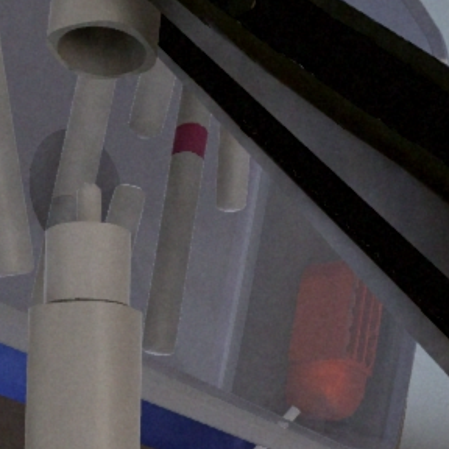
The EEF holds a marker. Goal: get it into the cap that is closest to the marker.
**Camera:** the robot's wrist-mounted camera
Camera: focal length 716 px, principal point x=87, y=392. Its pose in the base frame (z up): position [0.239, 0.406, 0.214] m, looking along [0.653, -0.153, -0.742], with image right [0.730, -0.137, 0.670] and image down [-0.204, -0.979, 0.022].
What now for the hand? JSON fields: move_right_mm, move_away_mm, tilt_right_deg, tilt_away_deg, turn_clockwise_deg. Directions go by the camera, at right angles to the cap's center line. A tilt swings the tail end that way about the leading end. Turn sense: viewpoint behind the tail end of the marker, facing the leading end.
{"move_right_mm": -0.2, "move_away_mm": 0.1, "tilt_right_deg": -5, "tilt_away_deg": 0, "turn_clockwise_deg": 0}
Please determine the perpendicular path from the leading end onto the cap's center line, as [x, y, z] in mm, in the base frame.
[0.0, 0.0, -0.2]
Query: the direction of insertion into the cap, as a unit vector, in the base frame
[0.32, 0.95, 0.00]
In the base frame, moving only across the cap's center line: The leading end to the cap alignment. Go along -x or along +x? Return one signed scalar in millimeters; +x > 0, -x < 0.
0.0
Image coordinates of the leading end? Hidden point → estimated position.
x=89, y=183
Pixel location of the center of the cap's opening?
x=101, y=52
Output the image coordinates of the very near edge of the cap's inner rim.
x=104, y=26
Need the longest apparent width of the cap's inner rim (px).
90 px
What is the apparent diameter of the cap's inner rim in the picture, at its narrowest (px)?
48 px
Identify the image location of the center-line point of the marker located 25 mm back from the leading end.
x=84, y=389
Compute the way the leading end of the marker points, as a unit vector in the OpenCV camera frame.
[0.02, -1.00, 0.06]
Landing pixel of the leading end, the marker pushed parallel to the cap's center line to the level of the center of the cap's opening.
x=103, y=51
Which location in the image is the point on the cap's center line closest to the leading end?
x=87, y=183
